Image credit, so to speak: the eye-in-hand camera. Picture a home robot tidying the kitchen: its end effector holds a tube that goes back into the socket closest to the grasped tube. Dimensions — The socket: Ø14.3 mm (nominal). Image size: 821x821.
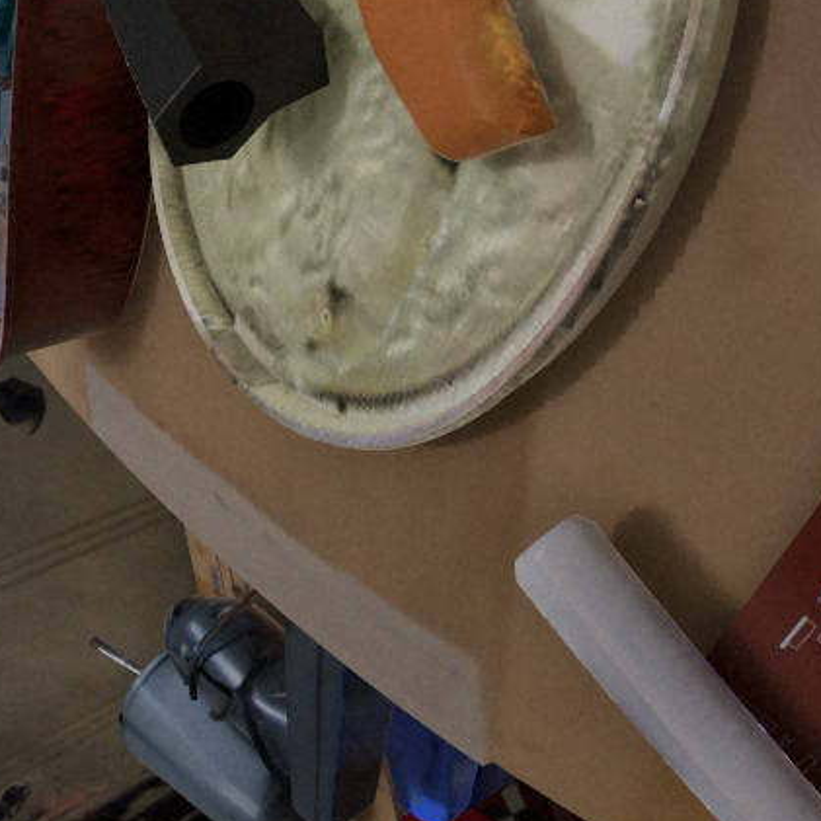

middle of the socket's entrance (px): x=216, y=115
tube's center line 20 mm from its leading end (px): x=639, y=656
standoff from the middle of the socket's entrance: 91.6 mm
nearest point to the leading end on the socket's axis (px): x=507, y=563
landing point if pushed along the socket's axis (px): x=253, y=110
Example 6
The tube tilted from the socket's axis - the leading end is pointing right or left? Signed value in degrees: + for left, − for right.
0.6
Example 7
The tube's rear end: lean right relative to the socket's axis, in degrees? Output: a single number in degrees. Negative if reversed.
0.6
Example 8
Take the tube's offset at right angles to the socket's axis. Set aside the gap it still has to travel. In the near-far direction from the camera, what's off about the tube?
It's too far from the camera.
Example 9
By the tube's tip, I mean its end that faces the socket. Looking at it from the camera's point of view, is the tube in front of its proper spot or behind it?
behind
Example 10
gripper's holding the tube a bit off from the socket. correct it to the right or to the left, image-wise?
to the left
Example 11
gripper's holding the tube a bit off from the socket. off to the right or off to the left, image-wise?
to the right
